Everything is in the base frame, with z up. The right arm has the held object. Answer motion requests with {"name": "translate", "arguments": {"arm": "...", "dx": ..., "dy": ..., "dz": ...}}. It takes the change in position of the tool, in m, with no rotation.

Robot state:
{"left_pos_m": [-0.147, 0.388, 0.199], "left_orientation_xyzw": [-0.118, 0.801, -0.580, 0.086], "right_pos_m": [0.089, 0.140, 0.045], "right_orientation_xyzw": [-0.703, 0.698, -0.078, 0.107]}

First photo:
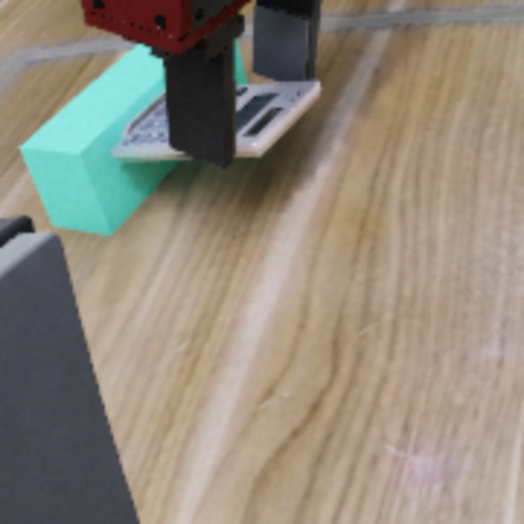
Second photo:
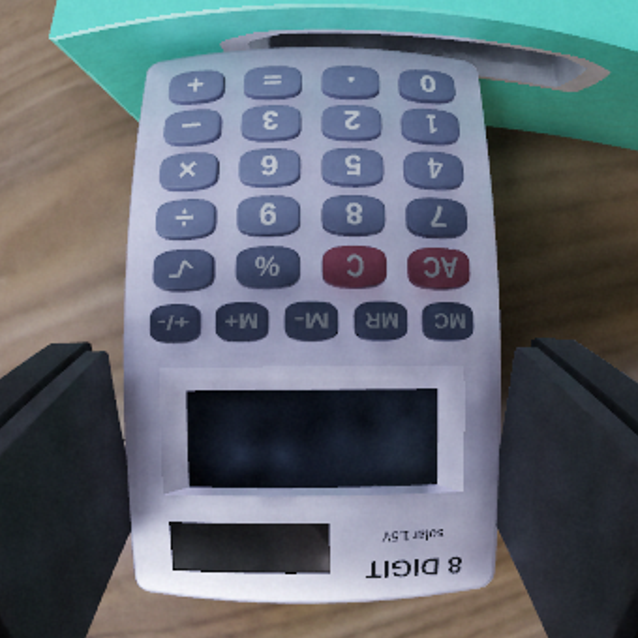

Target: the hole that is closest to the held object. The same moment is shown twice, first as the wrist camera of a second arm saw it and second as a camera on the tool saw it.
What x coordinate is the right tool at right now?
0.089
